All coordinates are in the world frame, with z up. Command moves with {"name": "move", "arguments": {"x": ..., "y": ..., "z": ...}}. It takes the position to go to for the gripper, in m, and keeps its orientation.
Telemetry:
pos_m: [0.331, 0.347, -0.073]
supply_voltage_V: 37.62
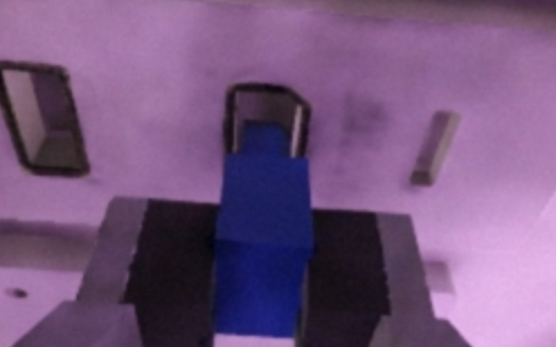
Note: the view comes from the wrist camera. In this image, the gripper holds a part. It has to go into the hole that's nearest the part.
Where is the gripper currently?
[0.331, 0.347, -0.073]
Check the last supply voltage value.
37.62 V
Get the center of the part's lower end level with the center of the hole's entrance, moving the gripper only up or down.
{"name": "move", "arguments": {"x": 0.331, "y": 0.347, "z": -0.075}}
